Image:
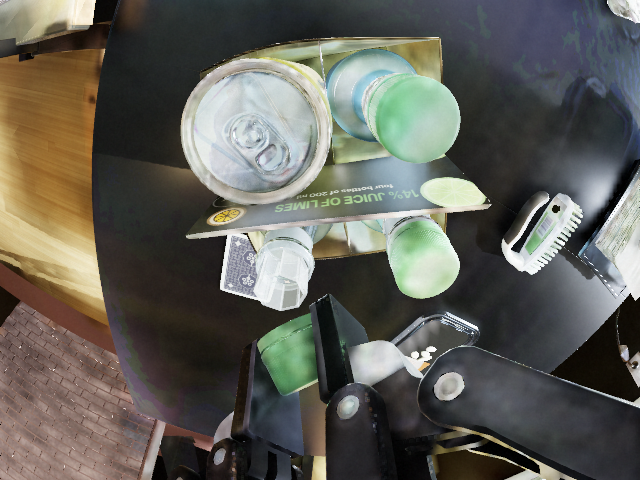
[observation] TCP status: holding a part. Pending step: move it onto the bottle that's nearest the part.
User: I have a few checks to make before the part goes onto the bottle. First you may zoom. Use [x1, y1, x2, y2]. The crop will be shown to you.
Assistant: [190, 240, 380, 430]
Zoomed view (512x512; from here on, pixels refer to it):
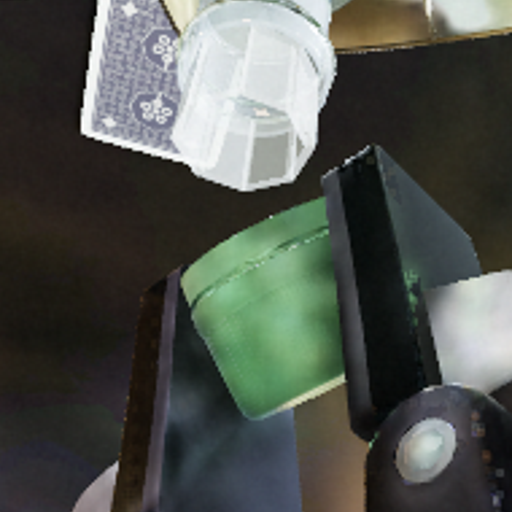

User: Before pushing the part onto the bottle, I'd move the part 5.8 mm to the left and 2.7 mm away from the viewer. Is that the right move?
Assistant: No. Swing the part's rear end 32° to the left and 21° toward the viewer, pivoting on its leading end. Then make that move, and slide it straight on.

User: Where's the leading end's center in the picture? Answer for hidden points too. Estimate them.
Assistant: (273, 243)

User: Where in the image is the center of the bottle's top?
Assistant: (242, 142)

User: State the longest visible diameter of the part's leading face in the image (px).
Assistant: 203 px

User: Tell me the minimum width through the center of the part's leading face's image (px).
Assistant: 47 px

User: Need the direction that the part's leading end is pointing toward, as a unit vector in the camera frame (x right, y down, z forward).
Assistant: [-0.46, -0.77, 0.44]

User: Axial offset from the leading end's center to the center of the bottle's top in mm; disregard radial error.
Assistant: 19.5 mm

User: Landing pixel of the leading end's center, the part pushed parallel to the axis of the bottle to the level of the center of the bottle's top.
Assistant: (284, 134)
